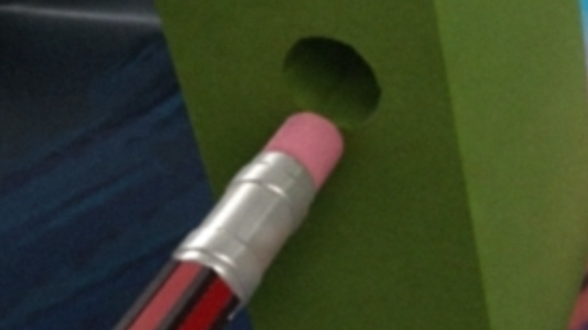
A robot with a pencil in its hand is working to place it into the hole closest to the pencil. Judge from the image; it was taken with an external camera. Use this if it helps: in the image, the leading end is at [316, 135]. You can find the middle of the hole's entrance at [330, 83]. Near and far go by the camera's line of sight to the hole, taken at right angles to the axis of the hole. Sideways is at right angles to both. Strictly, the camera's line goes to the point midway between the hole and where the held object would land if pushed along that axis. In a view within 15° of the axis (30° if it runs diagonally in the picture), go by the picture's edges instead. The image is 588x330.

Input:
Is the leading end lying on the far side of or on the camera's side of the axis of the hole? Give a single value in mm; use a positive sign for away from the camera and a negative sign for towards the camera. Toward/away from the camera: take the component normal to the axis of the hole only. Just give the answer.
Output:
6.5
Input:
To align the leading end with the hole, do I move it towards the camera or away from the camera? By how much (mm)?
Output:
6.5 mm towards
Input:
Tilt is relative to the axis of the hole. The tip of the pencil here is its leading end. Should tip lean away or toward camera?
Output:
away
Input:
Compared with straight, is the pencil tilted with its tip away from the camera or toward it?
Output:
It's tilted with its tip toward the camera.
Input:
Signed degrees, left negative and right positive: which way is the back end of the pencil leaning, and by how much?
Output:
+2°
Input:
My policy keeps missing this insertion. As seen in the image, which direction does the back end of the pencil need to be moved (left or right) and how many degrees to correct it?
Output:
Left, 2 degrees
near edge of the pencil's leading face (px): [331, 118]
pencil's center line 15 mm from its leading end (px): [242, 234]
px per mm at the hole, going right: 9.2
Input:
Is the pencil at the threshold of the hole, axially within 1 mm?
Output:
yes
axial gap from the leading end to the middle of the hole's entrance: 0.9 mm
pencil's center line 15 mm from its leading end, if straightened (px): [240, 228]
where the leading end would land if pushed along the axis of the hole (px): [320, 130]
